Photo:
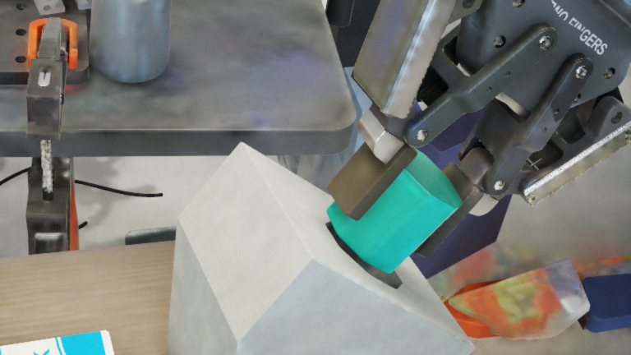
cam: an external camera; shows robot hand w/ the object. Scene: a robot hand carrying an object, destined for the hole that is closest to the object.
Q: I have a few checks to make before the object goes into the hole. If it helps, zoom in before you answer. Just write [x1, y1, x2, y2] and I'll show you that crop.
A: [260, 120, 470, 330]
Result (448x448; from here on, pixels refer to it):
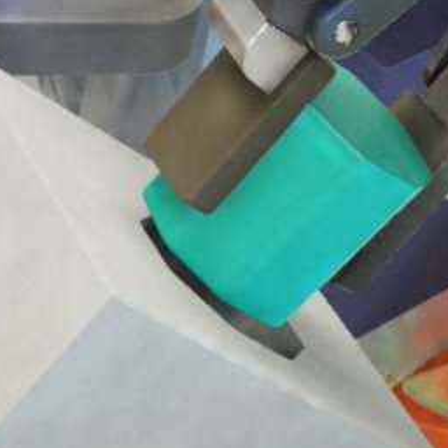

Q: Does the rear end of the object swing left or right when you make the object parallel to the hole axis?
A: left

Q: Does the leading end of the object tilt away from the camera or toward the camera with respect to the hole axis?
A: away

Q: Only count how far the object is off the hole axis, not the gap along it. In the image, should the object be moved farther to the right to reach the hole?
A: Yes

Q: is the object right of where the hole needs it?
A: no

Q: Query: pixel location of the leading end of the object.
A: (217, 253)

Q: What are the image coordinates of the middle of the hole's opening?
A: (223, 285)

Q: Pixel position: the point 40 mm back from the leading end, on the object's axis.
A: (358, 111)

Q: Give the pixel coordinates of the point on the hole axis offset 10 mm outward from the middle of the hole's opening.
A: (256, 247)

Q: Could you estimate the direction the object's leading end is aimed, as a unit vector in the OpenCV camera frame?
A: [-0.65, 0.69, 0.31]

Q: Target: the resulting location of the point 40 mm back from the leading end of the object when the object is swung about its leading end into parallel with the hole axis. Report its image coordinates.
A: (353, 101)

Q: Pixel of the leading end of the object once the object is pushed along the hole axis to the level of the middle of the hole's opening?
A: (204, 267)
